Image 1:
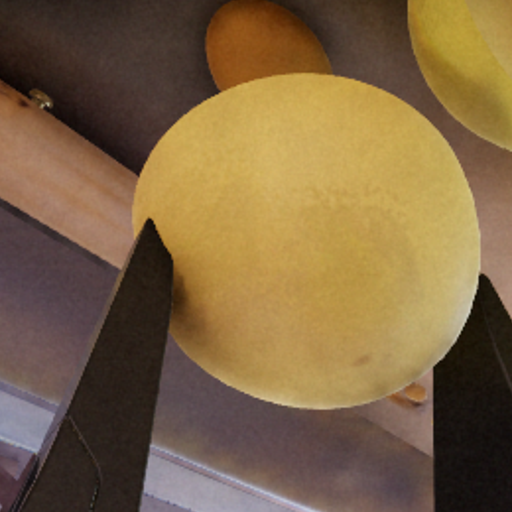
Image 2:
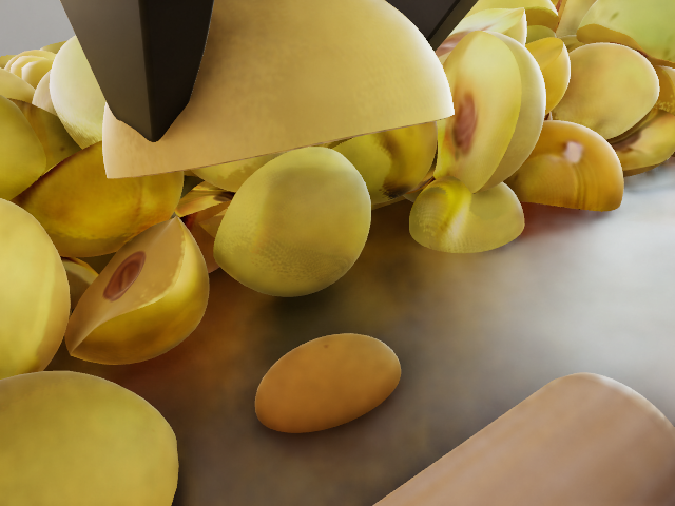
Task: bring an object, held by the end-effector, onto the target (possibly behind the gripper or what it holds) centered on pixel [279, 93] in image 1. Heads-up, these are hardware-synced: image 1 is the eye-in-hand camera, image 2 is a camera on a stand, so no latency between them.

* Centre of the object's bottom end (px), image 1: (314, 238)
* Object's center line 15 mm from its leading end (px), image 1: (333, 291)
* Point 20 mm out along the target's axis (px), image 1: (289, 136)
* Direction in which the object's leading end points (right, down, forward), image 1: [-0.22, -0.60, 0.77]
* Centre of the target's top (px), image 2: (322, 347)
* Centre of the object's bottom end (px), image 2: (291, 144)
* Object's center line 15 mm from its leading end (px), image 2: (274, 67)
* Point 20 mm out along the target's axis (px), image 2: (308, 281)
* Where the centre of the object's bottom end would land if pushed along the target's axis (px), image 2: (331, 346)
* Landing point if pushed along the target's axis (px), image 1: (282, 101)
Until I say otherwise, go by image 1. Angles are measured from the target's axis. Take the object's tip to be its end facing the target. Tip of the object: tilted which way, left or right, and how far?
4.5° to the left
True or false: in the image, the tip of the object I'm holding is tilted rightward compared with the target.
False
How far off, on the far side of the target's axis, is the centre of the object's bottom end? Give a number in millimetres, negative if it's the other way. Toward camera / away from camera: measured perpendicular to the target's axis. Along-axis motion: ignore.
2
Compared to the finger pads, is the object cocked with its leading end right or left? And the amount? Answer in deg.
1.5° right
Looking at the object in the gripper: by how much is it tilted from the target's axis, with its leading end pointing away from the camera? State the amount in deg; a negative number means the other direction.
1.5
